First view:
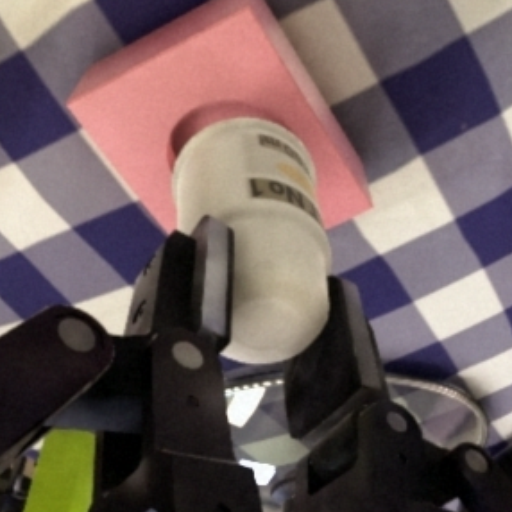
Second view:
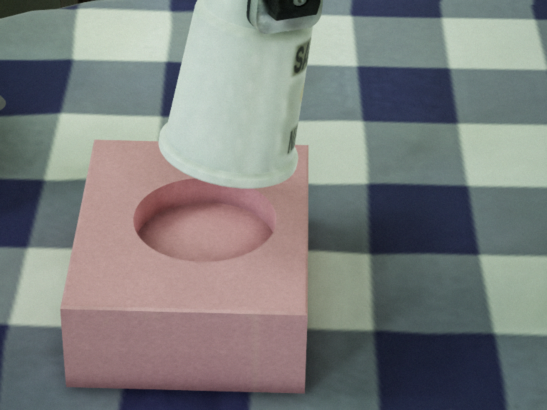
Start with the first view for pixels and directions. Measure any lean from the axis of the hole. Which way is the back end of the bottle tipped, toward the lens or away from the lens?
Toward the lens

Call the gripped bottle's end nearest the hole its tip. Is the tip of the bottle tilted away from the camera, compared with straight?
Yes

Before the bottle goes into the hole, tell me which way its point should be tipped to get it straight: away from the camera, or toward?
Toward

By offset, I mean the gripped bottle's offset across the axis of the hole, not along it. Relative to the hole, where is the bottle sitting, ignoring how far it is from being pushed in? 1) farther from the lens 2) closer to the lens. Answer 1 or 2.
2

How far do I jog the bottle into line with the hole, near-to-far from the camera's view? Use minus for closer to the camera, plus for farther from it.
+6.3 mm

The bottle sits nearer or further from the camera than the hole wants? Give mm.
Nearer, 6.3 mm.

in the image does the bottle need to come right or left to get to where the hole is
left

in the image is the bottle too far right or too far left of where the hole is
too far right

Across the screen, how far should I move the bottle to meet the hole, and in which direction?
4.6 mm to the left

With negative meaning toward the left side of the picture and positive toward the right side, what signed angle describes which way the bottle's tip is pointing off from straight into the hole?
-4°

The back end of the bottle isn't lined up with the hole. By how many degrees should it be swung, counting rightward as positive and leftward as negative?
-4°
